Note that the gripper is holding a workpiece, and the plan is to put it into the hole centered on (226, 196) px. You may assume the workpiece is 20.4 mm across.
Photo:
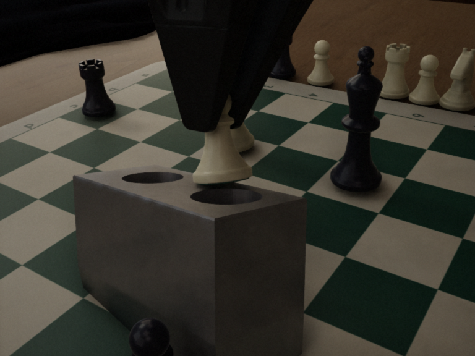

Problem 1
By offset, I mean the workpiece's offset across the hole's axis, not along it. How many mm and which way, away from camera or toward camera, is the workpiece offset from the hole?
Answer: 17 mm away from the camera.
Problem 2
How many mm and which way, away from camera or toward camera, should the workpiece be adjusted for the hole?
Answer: 17 mm toward the camera.
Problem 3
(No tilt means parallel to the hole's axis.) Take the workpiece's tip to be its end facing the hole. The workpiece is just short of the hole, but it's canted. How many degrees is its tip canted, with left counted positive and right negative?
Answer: -6°
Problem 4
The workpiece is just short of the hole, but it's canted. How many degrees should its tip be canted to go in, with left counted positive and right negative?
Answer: +6°
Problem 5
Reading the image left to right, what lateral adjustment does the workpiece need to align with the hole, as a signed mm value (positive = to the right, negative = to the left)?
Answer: +1 mm
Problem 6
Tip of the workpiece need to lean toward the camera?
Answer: No
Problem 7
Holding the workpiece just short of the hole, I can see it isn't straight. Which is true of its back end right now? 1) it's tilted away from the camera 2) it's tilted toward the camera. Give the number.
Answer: 1
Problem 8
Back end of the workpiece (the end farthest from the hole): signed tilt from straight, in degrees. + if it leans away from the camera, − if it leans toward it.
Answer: 4°
